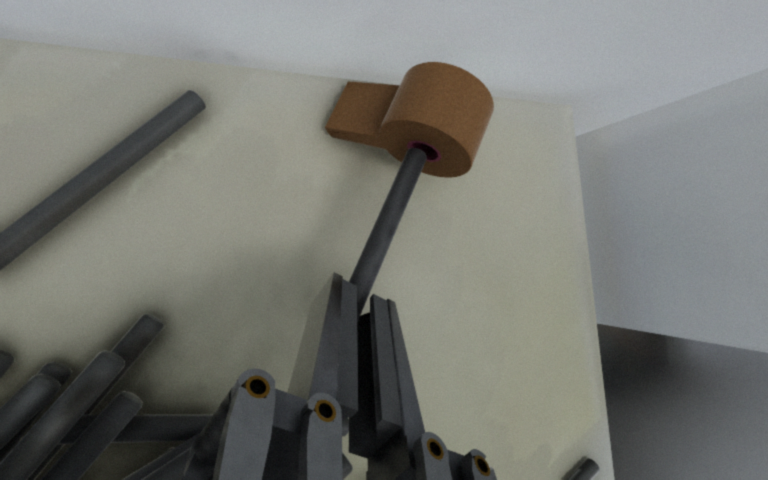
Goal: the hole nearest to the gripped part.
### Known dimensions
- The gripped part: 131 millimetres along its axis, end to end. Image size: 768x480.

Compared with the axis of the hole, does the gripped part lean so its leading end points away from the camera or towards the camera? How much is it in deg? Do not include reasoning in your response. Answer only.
Away, 4°
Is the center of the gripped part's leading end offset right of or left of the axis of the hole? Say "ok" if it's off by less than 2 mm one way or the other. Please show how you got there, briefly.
Leading end at (417,152), hole at (423,151)
Gap along the axis ≈ 1.9 mm
Pushed straight in, it lands at (419,149)
Its miss has a component of 5.2 px left
Scale that way ≈ 1.92 px/mm
Offset = 5.2 / 1.92 = 2.7 mm
Answer: Left
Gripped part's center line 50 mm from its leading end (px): (380,237)
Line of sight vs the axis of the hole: 63°
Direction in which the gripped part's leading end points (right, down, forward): [0.38, -0.88, 0.28]
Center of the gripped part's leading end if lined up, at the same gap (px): (422,154)
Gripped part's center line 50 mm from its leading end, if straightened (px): (380,239)
